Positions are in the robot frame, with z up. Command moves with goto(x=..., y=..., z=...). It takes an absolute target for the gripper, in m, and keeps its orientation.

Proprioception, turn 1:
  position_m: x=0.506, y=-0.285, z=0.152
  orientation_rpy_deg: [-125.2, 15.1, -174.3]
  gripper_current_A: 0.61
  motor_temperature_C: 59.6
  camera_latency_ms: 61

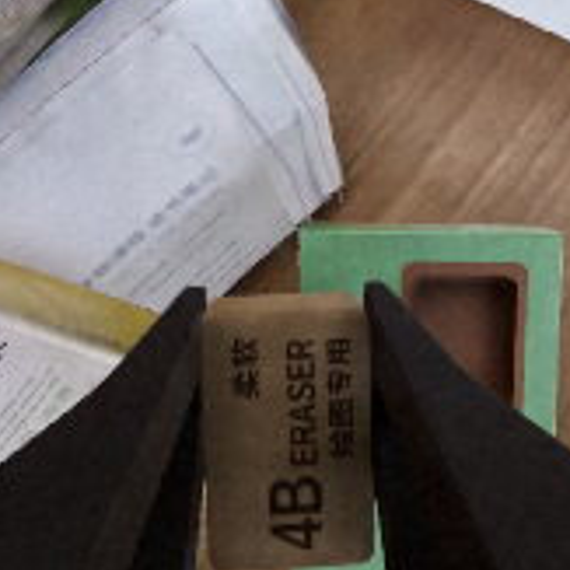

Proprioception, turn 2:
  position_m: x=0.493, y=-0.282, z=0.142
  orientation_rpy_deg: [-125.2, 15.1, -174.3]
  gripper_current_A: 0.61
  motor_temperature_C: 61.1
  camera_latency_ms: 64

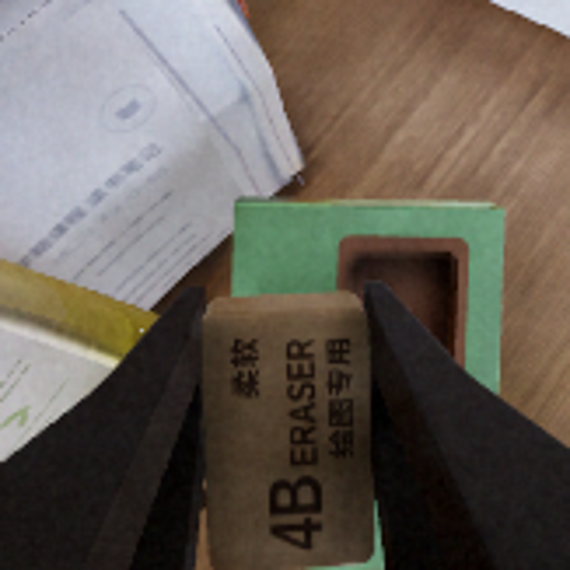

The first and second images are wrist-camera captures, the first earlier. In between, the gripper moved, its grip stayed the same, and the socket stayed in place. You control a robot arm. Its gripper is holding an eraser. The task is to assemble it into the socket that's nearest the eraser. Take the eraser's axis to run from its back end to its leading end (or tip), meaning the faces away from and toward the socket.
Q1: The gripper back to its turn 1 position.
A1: goto(x=0.506, y=-0.285, z=0.152)

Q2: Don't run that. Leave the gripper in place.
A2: goto(x=0.493, y=-0.282, z=0.142)

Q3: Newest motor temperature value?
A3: 61.1 C
